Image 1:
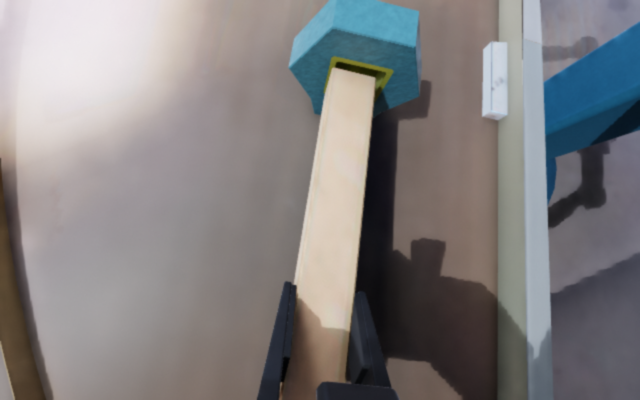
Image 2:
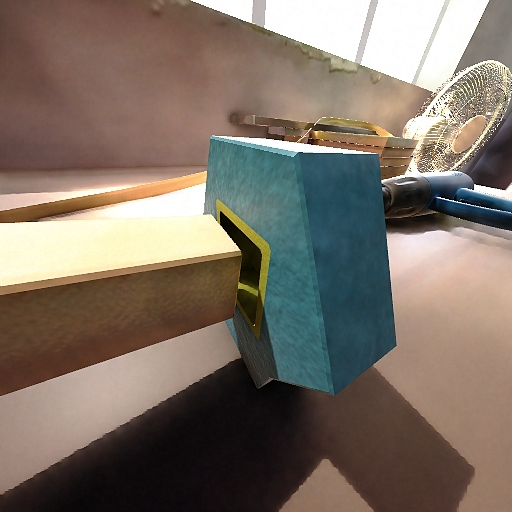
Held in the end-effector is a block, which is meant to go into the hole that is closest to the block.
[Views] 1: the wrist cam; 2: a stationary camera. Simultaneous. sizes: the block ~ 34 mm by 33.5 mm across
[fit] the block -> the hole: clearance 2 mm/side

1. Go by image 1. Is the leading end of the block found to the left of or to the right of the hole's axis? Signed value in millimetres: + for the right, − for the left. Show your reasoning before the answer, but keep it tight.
Leading end at (348, 87), hole at (355, 83)
Gap along the axis ≈ 4.5 mm
Pushed straight in, it lands at (349, 82)
Its miss has a component of 5.8 px to the left
Scale that way ≈ 1.27 px/mm
Offset = 5.8 / 1.27 = 4.6 mm
=> -4.6
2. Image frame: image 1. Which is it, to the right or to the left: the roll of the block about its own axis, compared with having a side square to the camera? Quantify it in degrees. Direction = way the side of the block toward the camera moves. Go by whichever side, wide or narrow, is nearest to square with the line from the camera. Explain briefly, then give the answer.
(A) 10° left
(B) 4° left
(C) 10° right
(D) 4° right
Across its leading end, its midline runs from (328, 82) to (369, 92)
Square to the camera, that would run from (327, 84) to (370, 89)
So it's rolled about 10° to the right
=> C
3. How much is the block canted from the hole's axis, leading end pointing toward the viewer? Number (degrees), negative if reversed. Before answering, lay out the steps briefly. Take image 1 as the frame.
Leading end at (348, 87)
50 mm back along its center line: (341, 144)
If it were straight, that would be at (340, 146)
The difference has a component of 2.4 px toward the viewer
At about 0.55 px/mm, that's 2.4 / 0.55 = 4.4 mm
Its rear end leans asin(4.4 / 50) = 5° that way, so its leading end points away from the viewer
=> -5
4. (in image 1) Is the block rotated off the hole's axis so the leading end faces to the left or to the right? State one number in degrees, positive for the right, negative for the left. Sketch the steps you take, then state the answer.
Leading end at (348, 87)
50 mm back along its center line: (341, 144)
If it were straight, that would be at (340, 146)
The difference has a component of 0.9 px to the right
At about 1.35 px/mm, that's 0.9 / 1.35 = 0.7 mm
Its rear end leans asin(0.7 / 50) = 1° that way, so its leading end points to the left
=> -1
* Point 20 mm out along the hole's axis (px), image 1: (352, 105)
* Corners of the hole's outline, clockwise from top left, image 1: (336, 61), (387, 72), (370, 101), (328, 91)
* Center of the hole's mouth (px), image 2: (236, 266)
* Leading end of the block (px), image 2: (222, 264)
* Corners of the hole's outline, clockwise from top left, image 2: (219, 209), (262, 251), (254, 327), (222, 274)
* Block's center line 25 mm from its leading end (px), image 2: (159, 276)
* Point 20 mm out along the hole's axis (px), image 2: (188, 279)
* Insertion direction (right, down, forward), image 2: [0.87, -0.23, 0.43]
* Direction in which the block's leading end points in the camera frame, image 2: [0.86, -0.15, 0.48]
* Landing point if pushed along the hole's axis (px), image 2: (232, 262)
